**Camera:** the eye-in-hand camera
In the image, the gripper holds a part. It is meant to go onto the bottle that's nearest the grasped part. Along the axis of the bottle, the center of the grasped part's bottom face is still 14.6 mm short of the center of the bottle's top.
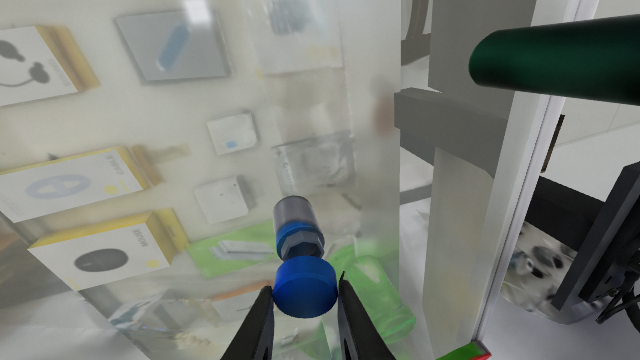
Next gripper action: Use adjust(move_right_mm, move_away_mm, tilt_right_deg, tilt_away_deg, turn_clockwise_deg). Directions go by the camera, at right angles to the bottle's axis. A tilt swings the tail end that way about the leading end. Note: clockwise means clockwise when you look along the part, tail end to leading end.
adjust(1.4, 2.1, 12, 2, 0)
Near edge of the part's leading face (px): (300, 255)
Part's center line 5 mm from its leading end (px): (305, 288)
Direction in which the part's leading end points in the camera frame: [-0.04, -0.45, 0.89]
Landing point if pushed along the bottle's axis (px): (300, 253)
